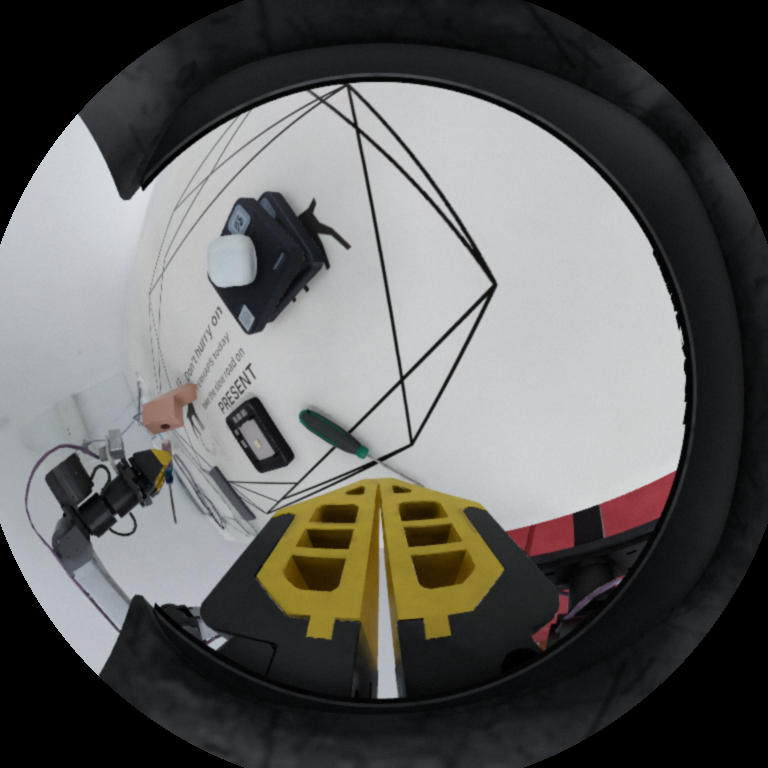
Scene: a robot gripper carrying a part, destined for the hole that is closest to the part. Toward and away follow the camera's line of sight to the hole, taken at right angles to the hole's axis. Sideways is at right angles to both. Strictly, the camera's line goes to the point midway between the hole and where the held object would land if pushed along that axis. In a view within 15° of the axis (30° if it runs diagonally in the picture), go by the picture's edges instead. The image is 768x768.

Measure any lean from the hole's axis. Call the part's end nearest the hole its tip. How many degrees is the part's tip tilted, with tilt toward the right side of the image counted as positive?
3°
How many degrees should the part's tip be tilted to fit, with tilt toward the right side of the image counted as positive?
-3°
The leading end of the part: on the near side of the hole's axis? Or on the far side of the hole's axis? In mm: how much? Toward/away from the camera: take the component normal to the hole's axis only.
Hard to tell from this view: probably between 18.0 mm to the near side and 1.0 mm to the near side. A closer look or another angle would help.
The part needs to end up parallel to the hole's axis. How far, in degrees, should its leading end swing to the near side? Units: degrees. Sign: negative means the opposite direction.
+2
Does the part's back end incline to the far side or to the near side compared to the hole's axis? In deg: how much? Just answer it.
2° to the near side
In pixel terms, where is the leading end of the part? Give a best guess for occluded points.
(166, 440)
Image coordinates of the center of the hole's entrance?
(165, 426)
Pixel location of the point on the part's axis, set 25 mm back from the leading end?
(166, 452)
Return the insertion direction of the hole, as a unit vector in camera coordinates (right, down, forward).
[-0.41, -0.82, 0.41]
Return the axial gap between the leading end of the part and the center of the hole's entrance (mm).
30.5
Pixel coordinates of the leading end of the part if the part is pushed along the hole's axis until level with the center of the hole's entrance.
(165, 425)
